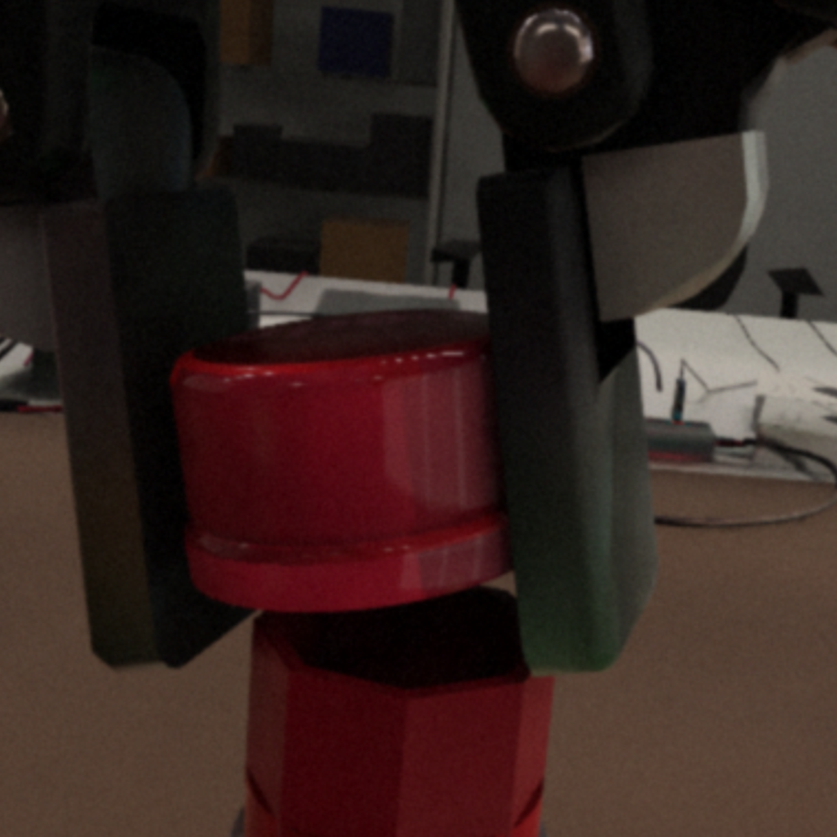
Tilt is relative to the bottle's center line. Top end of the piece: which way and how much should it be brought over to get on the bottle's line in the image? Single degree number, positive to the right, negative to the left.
10°
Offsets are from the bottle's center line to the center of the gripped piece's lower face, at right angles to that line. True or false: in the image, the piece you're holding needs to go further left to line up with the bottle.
False
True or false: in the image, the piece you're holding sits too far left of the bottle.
True
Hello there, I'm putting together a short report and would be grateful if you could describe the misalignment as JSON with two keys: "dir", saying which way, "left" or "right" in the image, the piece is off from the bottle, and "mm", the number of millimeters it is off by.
{"dir": "left", "mm": 3.1}
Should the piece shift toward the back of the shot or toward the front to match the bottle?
Toward the front
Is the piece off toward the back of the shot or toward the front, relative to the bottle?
Toward the back
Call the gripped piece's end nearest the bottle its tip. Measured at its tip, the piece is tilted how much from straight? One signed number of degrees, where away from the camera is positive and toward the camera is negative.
-3°
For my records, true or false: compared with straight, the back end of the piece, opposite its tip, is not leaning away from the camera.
False
